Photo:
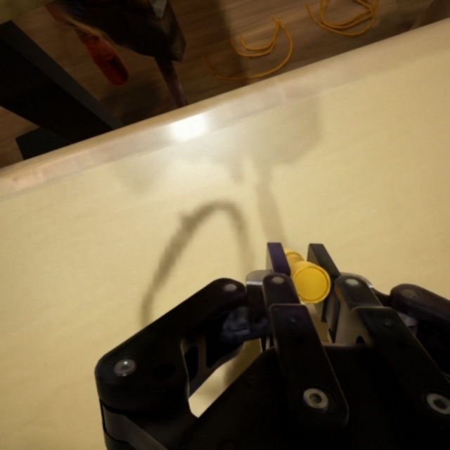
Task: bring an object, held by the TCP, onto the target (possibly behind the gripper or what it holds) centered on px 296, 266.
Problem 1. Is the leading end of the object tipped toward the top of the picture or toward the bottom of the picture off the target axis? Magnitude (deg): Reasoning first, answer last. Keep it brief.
Leading end at (303,278)
10 mm back along its center line: (308,282)
If it were straight, that would be at (308,282)
The difference has a component of 0.1 px toward the top of the picture
At about 2.47 px/mm, that's 0.1 / 2.47 = 0.0 mm
Its tail end leans asin(0.0 / 10) = 0° that way
Answer: 0 degrees
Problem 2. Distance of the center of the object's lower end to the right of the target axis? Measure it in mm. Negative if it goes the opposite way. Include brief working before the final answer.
Leading end at (303,278), target at (296,266)
Gap along the axis ≈ 39.9 mm
Pushed straight on, it lands at (288,267)
Its miss has a component of 8.0 px to the left
Scale that way ≈ 1.8 px/mm
Offset = 8.0 / 1.8 = 4.4 mm
Answer: -4.4
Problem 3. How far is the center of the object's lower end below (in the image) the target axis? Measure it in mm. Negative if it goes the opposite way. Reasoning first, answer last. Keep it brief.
Leading end at (303,278), target at (296,266)
Gap along the axis ≈ 39.9 mm
Pushed straight on, it lands at (288,267)
Its miss has a component of 1.1 px toward the bottom of the picture
Scale that way ≈ 1.79 px/mm
Offset = 1.1 / 1.79 = 0.6 mm
Answer: 0.6
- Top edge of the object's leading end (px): (303,260)
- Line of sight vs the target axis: 12 degrees
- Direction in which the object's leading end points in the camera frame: [0.04, 0.02, 1.00]
